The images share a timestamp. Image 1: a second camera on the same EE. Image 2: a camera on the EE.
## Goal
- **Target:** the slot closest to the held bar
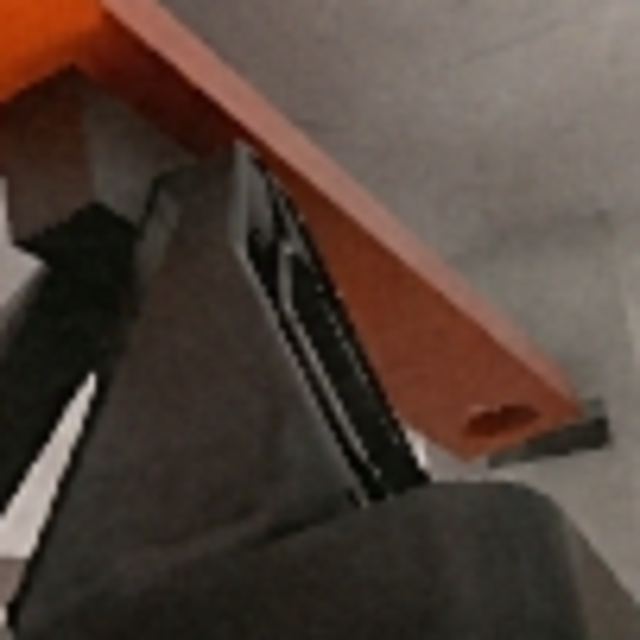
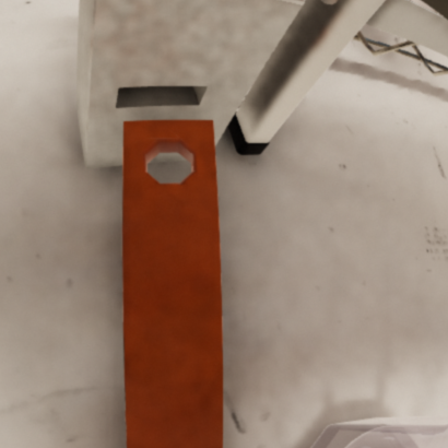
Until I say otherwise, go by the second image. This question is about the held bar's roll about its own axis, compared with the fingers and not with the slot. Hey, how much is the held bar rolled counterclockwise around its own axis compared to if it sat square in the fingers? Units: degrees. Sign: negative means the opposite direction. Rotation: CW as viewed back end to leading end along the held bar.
1
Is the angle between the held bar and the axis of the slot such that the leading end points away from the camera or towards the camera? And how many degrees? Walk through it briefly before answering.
If it were straight, the held bar would be seen about 56° from end-on
It's seen about 59° from end-on
Its back end leans 59 - 56 = 3° away from the camera, so its leading end points towards the camera
=> towards, 3°
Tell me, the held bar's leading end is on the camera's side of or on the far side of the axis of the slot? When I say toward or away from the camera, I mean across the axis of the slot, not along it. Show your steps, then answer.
The second image: leading end at (168, 126), slot at (161, 96)
The first image: leading end at (516, 419), slot at (545, 434)
Let g be the gap along the axis, d the offset away from the second image's camera, and s the offset to the right in the second image
s ≈ -0.2 mm
In the second image it looks 9.0 mm out along the axis: 0.78 g + 0.62 d = 9.0
In the first image it looks -1.4 mm across the axis (down is positive): -0.74 d + 0.68 s = -1.4
Solving: g = 10.2 mm, d = 1.7 mm
=> far side
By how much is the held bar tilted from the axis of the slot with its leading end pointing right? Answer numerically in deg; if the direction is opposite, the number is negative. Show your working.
Leading end at (168, 126)
50 mm back along its center line: (172, 303)
If it were straight, that would be at (208, 298)
The difference has a component of 37.3 px left
At about 4.06 px/mm, that's 37.3 / 4.06 = 9.2 mm
Its back end leans asin(9.2 / 50) = 11° that way, so its leading end points right
=> 11
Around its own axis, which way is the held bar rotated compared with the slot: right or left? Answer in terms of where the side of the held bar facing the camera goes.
left
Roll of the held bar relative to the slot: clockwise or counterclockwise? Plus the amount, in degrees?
counterclockwise, 12°
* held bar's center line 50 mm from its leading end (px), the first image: (409, 339)
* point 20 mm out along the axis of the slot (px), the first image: (494, 422)
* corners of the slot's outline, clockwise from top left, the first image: (481, 422), (603, 396), (612, 446), (489, 470)
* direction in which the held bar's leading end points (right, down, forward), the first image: [0.50, 0.39, 0.77]
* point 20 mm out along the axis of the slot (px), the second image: (175, 152)
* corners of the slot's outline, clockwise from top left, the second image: (118, 87), (207, 86), (199, 105), (115, 108)
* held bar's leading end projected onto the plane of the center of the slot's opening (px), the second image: (161, 99)
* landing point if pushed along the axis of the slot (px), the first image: (541, 425)
